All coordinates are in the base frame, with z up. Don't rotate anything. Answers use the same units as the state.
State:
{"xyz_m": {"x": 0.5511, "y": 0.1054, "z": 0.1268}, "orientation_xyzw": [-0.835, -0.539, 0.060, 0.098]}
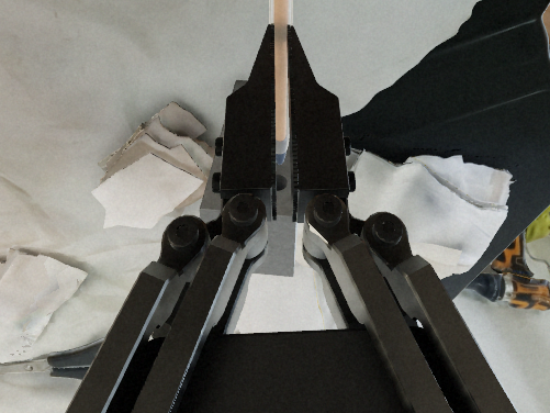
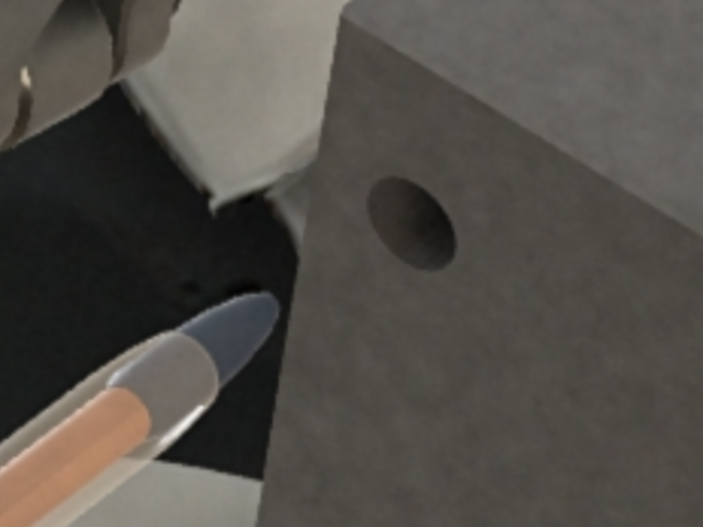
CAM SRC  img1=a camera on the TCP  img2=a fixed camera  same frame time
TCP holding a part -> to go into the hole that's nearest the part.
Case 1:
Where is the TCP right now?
{"x": 0.5511, "y": 0.1054, "z": 0.1268}
